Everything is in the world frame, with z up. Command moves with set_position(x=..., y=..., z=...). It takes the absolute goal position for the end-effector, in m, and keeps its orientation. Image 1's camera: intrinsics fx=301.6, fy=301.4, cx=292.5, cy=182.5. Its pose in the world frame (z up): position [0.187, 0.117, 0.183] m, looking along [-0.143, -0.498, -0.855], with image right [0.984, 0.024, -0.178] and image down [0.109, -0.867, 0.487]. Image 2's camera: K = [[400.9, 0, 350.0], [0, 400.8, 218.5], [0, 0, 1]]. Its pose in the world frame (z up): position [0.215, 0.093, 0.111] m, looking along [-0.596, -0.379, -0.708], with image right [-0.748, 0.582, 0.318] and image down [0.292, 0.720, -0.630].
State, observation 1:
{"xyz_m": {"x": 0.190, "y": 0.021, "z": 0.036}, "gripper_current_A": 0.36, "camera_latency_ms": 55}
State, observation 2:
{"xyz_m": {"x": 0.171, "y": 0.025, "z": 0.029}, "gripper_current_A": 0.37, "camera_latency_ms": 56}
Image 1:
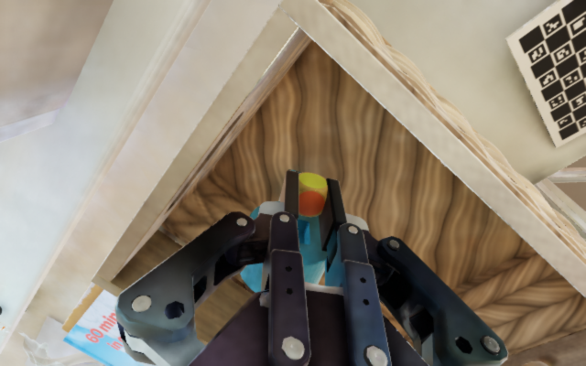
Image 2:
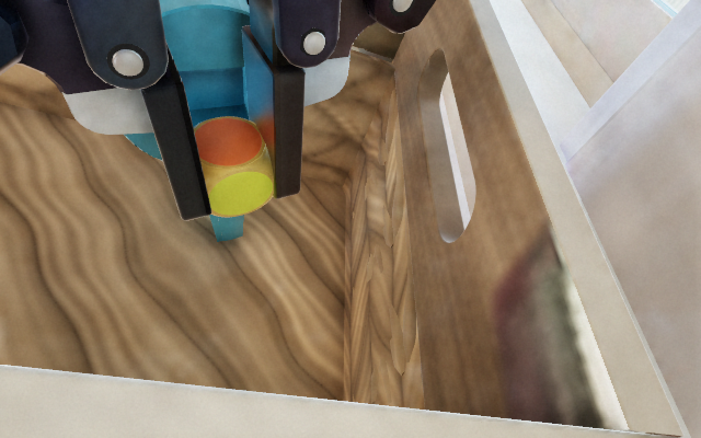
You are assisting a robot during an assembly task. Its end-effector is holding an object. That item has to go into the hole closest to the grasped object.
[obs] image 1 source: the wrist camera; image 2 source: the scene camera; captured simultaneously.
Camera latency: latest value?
56 ms
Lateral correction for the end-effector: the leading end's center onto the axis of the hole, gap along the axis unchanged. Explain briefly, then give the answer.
Now at {"x": 0.171, "y": 0.025, "z": 0.029}
Move by {"x": -0.002, "y": 0.001, "z": 0.000}
x: 0.171 - 0.002 = 0.169
y: 0.025 + 0.001 = 0.026
z: 0.029 + 0.000 = 0.029
So: set_position(x=0.169, y=0.026, z=0.029)
